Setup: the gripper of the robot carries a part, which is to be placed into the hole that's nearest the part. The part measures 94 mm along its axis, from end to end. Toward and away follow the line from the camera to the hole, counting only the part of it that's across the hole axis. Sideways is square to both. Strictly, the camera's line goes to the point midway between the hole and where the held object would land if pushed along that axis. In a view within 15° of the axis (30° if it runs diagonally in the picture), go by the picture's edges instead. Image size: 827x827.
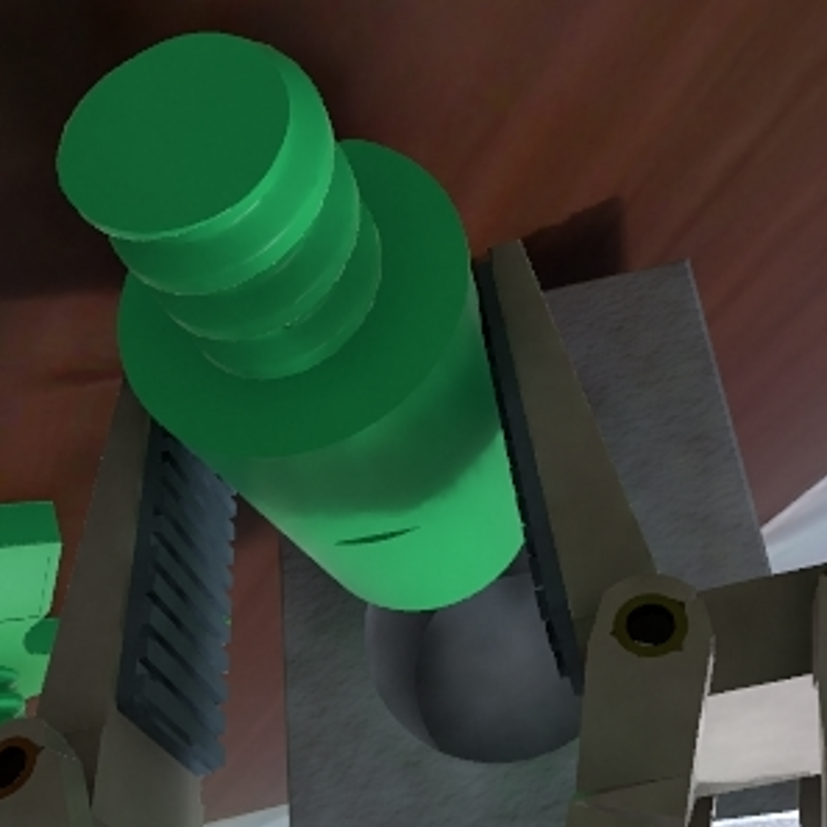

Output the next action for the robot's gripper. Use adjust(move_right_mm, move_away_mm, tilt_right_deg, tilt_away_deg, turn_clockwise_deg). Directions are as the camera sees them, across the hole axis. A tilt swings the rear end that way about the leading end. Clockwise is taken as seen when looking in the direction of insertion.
adjust(0.6, -27.2, 1, 3, 0)
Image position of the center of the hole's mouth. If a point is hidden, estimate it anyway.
(496, 621)
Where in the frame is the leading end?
(419, 497)
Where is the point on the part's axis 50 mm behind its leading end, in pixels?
(333, 361)
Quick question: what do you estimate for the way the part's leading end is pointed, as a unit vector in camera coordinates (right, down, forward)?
[0.21, 0.32, 0.92]
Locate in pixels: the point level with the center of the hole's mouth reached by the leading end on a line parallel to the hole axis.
(421, 501)
